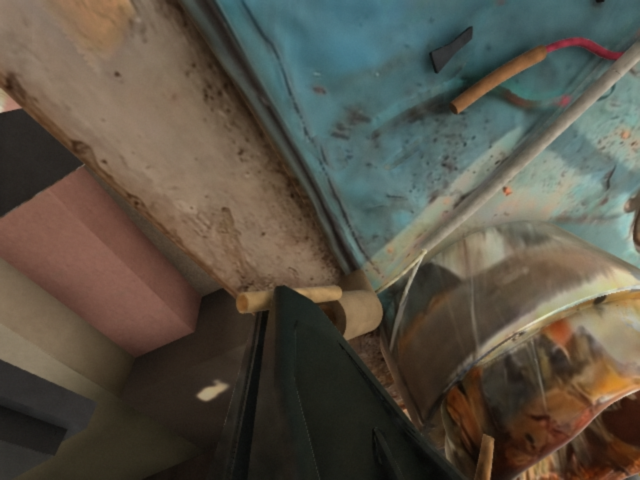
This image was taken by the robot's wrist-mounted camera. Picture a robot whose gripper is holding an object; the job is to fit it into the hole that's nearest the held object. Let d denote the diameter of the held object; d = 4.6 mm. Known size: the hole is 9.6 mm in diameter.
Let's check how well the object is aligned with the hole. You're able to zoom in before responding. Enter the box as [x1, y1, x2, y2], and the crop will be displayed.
[260, 230, 390, 360]
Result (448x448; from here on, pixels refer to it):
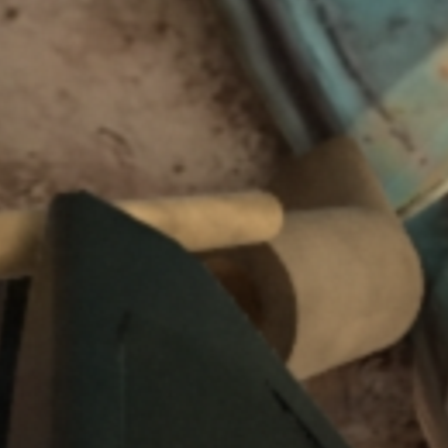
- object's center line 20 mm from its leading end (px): [111, 232]
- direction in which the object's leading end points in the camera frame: [0.62, 0.08, 0.78]
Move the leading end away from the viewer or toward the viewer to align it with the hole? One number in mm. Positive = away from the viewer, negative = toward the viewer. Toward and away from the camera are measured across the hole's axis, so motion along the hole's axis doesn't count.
7.3
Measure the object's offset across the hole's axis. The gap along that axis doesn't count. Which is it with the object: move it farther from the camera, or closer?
Move it farther from the camera, 7.3 mm.
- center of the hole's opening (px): [220, 309]
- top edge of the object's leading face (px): [258, 191]
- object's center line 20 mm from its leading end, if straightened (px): [129, 228]
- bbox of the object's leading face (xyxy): [242, 191, 282, 240]
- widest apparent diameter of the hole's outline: 103 px
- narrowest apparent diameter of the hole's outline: 82 px
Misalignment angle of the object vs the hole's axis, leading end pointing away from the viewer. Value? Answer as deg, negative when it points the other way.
-5
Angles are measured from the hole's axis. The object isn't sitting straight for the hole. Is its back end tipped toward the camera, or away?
Away
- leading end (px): [262, 215]
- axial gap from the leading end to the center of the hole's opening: 1.6 mm
